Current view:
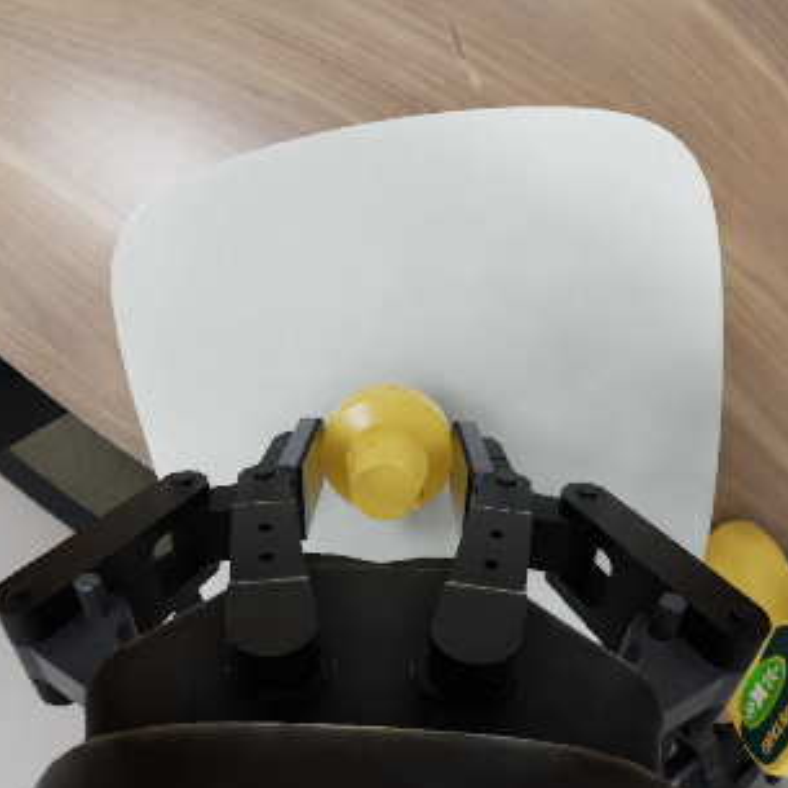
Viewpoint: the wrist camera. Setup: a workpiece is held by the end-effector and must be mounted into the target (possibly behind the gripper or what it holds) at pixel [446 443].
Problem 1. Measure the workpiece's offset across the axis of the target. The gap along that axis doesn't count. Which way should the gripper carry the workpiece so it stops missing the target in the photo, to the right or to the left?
It should carry it to the right.

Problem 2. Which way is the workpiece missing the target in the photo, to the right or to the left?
It's missing it to the left.

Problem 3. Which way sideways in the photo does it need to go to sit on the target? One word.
right

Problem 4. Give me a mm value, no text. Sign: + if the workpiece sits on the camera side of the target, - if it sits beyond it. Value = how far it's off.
4

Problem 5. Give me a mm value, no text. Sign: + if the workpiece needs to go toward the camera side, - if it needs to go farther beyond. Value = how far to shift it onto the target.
-4

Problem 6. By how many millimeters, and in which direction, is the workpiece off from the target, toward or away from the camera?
4 mm toward the camera
